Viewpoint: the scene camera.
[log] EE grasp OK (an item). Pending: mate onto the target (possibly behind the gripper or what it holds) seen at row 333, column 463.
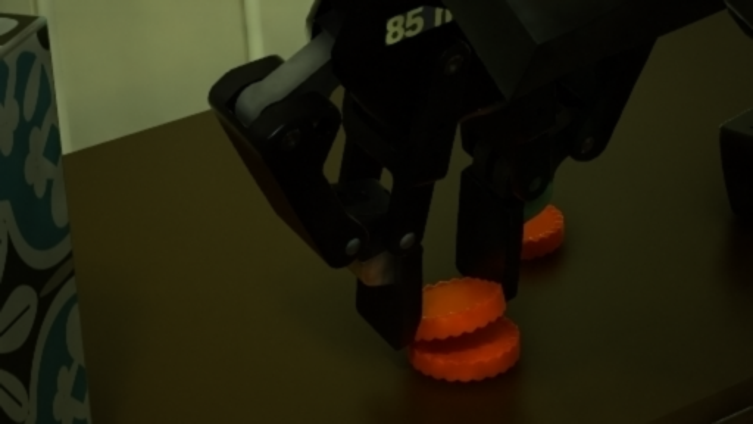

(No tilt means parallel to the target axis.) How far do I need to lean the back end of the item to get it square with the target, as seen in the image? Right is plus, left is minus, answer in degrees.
11°
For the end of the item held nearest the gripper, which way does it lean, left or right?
left
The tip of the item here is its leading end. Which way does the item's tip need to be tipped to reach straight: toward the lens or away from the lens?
Away from the lens, by 9°.
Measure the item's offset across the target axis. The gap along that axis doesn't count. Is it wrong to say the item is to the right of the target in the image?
Yes
